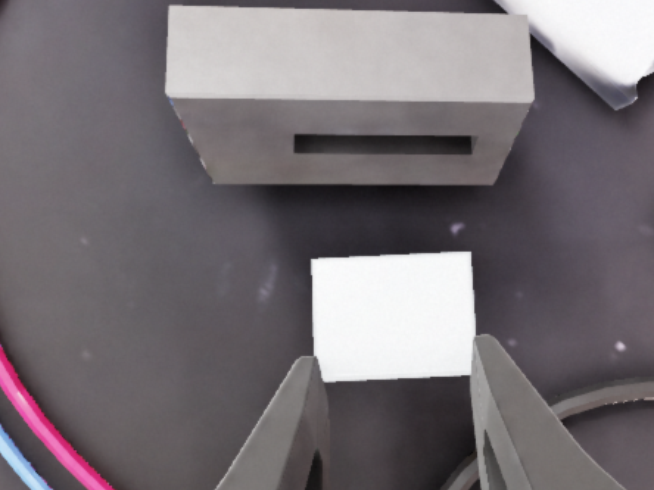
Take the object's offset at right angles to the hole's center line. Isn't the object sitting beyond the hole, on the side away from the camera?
Yes

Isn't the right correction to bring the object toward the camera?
Yes

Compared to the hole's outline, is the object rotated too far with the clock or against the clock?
against

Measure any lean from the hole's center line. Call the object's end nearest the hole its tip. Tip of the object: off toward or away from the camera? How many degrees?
Toward, 2°
